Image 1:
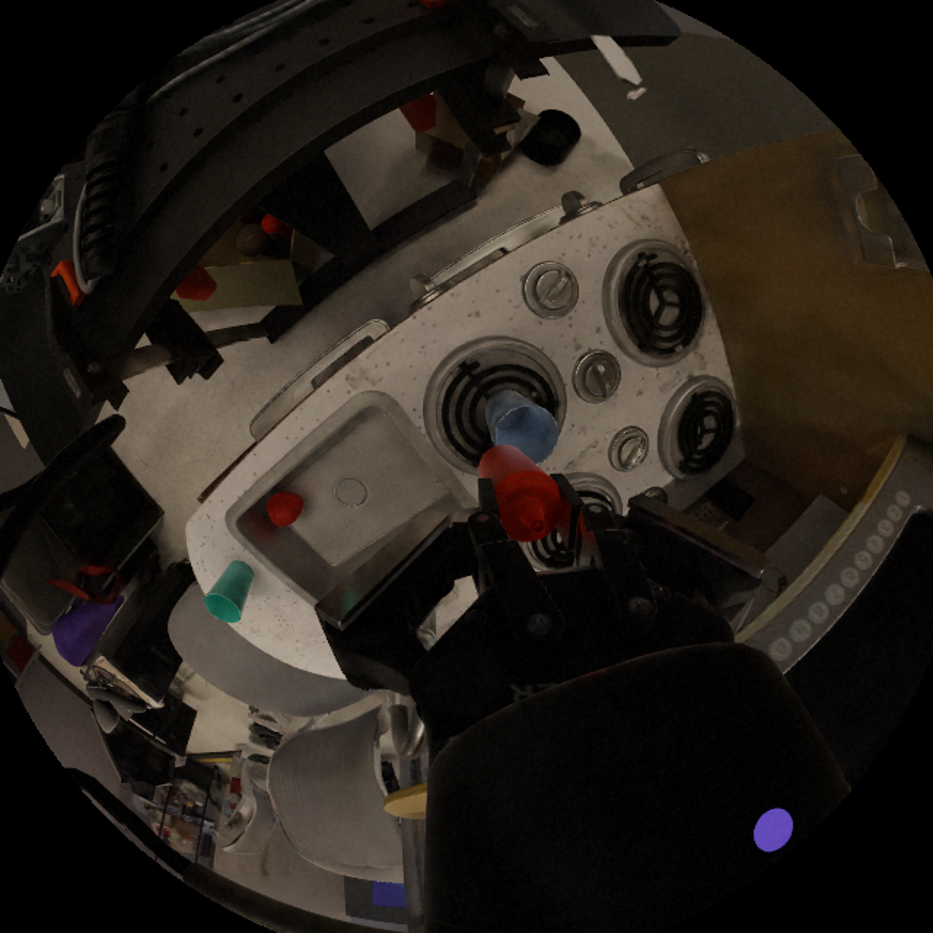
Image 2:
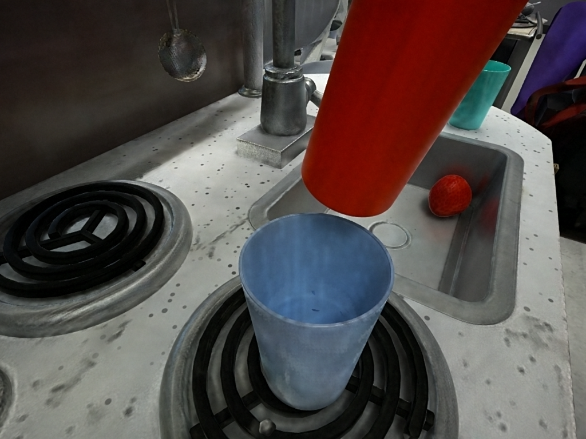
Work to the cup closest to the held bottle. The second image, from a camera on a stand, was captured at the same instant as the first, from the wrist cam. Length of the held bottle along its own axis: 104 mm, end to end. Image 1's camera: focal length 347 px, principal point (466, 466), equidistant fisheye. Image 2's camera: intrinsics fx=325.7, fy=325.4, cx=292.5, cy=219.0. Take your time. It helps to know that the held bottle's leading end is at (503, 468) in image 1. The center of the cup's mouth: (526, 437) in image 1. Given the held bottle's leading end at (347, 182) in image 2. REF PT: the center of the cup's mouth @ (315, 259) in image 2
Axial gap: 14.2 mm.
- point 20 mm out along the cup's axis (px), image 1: (535, 448)
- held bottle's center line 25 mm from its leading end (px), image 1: (508, 477)
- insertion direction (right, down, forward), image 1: [-0.14, -0.42, 0.90]
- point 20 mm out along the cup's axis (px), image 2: (320, 209)
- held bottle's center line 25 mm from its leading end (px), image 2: (377, 119)
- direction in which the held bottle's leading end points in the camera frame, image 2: [-0.22, 0.64, 0.74]
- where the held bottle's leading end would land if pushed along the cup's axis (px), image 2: (342, 214)
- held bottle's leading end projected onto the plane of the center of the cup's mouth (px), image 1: (498, 459)

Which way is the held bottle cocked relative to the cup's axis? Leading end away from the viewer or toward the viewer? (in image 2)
away

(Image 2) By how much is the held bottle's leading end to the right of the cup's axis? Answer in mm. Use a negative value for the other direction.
6.8

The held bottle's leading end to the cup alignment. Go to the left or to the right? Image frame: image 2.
left

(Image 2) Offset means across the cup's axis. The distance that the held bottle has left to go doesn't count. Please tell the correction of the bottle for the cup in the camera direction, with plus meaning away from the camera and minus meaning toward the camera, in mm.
-24.4 mm

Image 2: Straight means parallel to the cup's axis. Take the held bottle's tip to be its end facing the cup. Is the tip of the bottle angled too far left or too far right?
Too far left

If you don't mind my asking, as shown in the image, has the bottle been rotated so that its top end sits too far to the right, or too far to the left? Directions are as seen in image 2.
Its top end sits 13° too far to the right.
